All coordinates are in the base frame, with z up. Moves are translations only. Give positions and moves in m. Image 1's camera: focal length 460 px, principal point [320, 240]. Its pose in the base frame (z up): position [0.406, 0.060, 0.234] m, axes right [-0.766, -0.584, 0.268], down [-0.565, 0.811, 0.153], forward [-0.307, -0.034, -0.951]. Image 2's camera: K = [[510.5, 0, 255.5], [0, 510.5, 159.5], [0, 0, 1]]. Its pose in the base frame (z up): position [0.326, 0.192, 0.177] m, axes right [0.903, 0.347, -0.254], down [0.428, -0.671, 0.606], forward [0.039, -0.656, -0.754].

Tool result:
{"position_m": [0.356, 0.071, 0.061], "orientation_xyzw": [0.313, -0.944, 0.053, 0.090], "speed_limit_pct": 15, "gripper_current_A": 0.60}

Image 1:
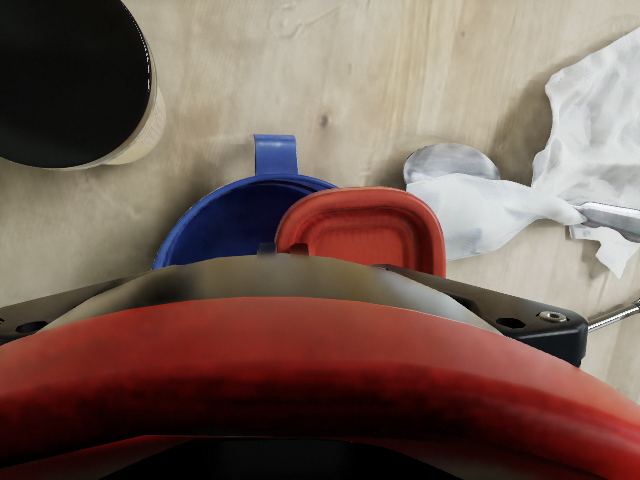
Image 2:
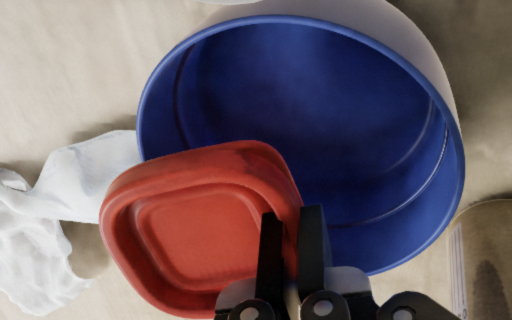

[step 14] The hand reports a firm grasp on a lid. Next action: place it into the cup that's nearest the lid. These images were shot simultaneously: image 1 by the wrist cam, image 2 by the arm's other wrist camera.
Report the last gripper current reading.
0.60 A
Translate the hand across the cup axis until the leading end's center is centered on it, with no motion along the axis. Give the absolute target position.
[0.370, 0.098, 0.061]
